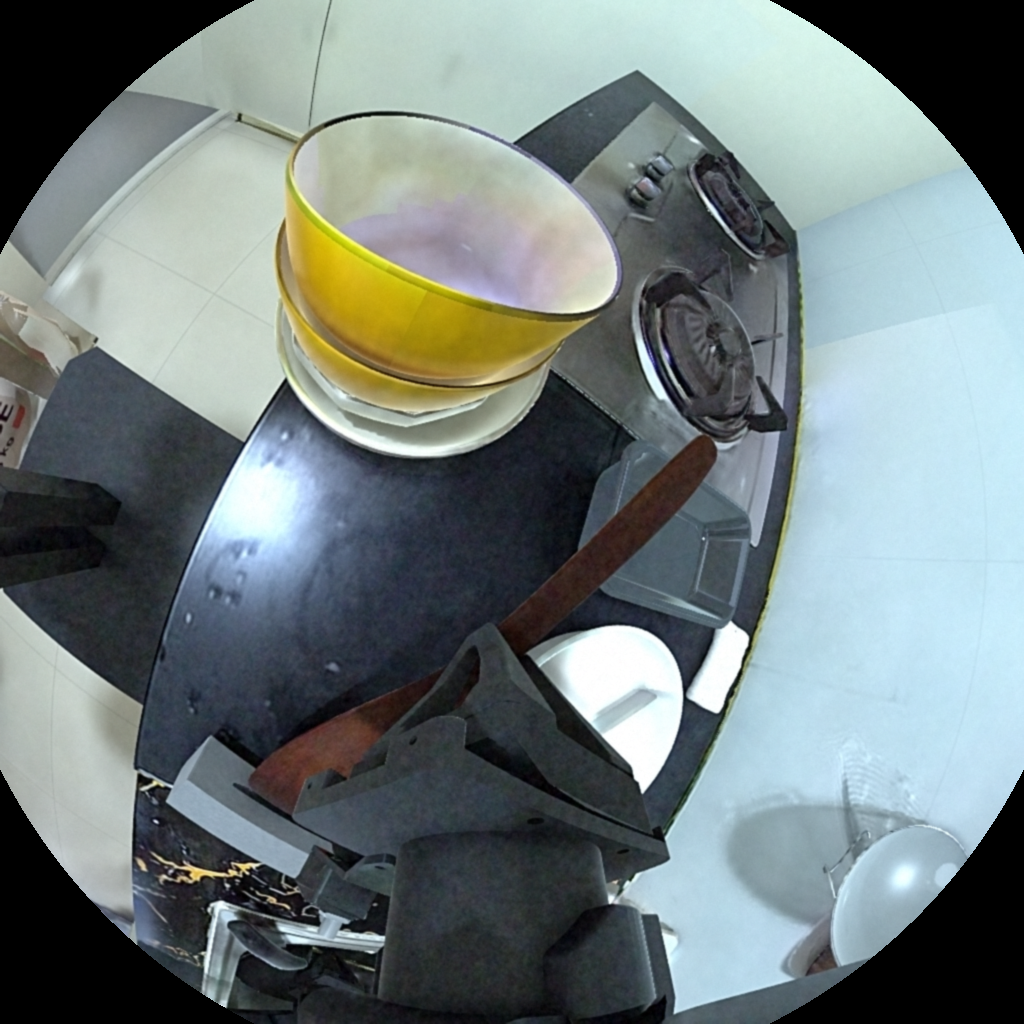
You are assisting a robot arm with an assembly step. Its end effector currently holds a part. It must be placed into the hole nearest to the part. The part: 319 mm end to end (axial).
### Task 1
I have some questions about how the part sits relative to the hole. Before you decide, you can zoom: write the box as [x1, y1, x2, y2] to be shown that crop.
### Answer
[80, 434, 670, 1024]
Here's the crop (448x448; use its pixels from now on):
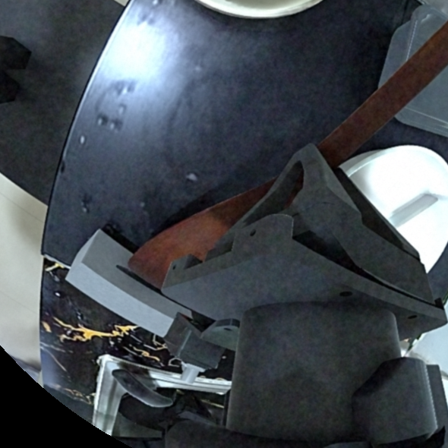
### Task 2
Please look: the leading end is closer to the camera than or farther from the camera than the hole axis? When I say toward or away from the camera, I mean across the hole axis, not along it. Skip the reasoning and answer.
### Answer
closer
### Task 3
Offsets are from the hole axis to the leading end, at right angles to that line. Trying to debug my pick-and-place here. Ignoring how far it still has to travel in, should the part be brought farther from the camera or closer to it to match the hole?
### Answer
Farther
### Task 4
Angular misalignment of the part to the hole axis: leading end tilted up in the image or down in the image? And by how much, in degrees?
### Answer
down, 1°
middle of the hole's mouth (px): (155, 287)
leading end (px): (159, 288)
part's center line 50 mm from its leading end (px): (191, 266)
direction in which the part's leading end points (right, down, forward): [-0.73, 0.68, -0.03]
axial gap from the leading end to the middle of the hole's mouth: 8.6 mm
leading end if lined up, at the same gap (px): (160, 284)
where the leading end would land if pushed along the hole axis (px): (154, 291)
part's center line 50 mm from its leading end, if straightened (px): (192, 267)
